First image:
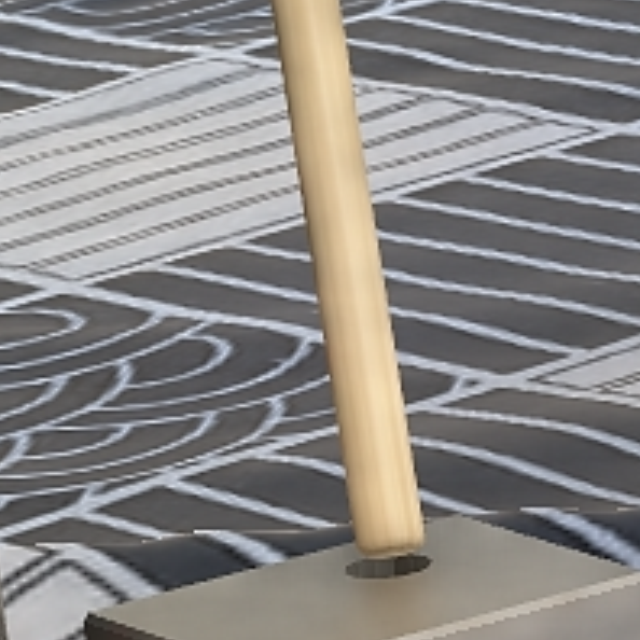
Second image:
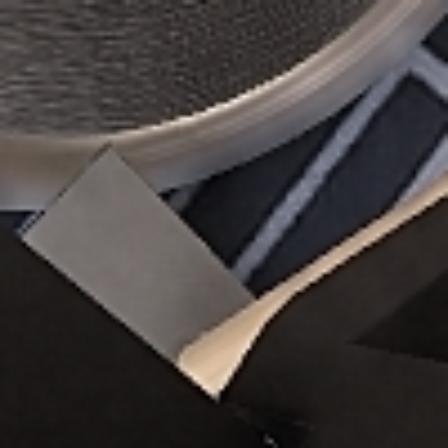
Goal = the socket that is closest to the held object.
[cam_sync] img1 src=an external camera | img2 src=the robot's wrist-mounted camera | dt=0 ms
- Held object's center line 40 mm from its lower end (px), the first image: (306, 14)
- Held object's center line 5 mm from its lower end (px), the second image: (220, 357)
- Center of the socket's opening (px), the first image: (388, 566)

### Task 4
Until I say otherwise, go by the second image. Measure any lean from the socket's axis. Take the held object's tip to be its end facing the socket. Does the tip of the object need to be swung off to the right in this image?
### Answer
Yes.

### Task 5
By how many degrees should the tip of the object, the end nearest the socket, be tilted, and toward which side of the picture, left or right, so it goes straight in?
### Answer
23° to the right
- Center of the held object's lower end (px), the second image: (198, 372)
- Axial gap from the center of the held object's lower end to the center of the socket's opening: 1.0 mm
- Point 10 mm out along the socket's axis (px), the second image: (195, 360)
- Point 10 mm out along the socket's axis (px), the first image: (373, 431)
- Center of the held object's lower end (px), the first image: (392, 552)
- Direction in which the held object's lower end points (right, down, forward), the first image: [0.14, 0.97, -0.19]
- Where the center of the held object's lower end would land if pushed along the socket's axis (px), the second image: (198, 373)
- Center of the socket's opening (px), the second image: (195, 369)

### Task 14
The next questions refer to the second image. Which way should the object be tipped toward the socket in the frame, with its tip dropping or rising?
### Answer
rising

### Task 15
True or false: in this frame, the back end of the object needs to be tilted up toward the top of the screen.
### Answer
False
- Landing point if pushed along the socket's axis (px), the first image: (393, 565)
